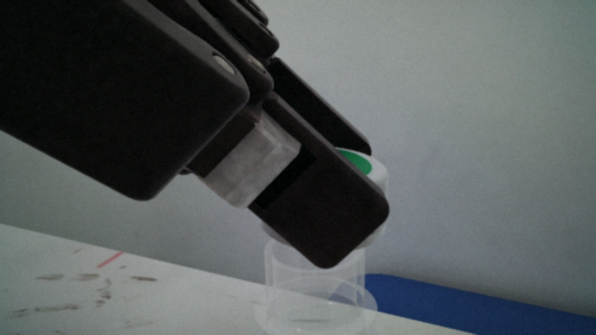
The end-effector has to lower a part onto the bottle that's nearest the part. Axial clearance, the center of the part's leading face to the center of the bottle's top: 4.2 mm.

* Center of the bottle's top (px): (314, 248)
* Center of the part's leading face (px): (321, 222)
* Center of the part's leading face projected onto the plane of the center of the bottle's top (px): (322, 237)
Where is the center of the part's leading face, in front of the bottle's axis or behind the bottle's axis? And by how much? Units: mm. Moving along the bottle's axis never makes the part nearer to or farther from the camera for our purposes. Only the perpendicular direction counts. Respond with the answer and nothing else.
6.2 mm behind
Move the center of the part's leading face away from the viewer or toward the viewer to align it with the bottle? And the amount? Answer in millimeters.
6.2 mm toward
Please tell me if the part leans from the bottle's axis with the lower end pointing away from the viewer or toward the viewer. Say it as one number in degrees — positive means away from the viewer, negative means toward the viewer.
1
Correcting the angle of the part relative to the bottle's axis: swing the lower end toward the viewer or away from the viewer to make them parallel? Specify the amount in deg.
1° toward
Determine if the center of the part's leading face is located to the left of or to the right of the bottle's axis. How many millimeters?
2.0 mm right
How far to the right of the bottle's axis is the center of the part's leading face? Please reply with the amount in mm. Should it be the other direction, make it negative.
2.0
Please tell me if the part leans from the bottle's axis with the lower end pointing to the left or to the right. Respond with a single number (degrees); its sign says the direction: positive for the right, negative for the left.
-5
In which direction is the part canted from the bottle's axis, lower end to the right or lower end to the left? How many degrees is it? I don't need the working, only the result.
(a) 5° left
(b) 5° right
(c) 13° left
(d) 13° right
a
